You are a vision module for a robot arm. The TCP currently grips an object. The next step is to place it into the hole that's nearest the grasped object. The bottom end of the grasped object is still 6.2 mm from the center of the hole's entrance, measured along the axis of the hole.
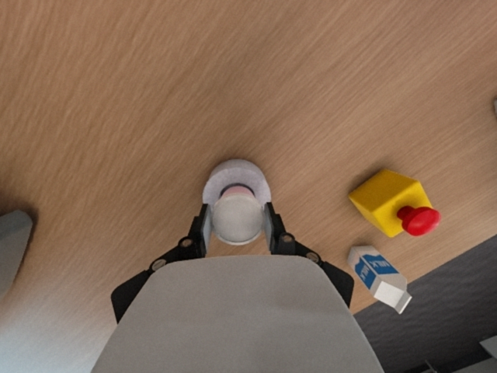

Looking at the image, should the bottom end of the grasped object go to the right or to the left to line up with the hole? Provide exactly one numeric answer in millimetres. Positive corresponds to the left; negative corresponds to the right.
1.0

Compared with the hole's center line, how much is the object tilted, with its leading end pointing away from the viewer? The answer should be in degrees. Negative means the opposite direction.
7

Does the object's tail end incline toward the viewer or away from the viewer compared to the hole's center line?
toward

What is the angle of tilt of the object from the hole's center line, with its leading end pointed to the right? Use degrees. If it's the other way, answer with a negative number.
0

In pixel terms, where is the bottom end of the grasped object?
(238, 202)

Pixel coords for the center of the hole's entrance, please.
(237, 199)

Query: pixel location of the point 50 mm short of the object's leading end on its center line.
(238, 221)

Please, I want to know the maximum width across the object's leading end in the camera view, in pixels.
34 px

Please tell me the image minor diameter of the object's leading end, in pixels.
31 px

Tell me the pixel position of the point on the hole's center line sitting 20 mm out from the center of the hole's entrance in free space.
(237, 207)

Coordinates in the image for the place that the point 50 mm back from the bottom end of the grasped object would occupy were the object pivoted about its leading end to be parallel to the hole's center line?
(238, 226)

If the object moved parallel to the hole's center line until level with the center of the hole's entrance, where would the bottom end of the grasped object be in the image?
(237, 199)
